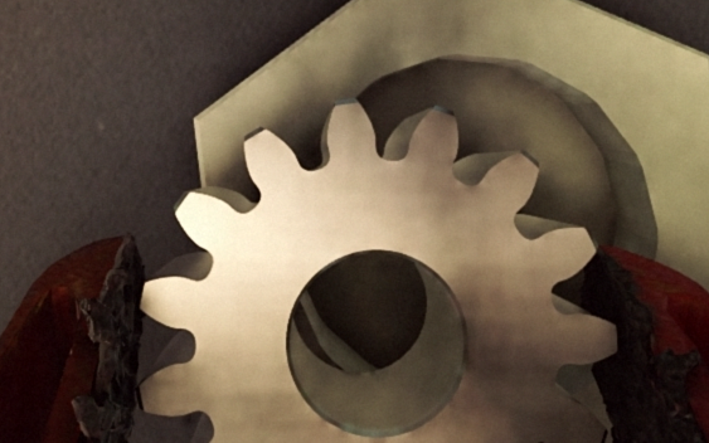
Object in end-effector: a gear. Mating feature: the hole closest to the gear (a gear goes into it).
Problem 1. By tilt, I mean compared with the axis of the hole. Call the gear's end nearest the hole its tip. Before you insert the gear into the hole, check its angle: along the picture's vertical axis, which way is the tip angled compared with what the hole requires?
Down
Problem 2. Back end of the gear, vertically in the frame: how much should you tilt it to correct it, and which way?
4°, down
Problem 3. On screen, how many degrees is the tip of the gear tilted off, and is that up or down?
4°, down
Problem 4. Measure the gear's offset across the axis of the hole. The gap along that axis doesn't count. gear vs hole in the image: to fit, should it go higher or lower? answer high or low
high
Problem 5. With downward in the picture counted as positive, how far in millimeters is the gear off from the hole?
+6.3 mm
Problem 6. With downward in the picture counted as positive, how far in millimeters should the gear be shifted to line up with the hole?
-6.3 mm
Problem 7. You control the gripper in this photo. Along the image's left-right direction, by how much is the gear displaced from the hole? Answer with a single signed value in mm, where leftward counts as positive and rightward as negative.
+13.7 mm
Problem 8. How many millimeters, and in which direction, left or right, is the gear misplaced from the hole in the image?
13.7 mm, left
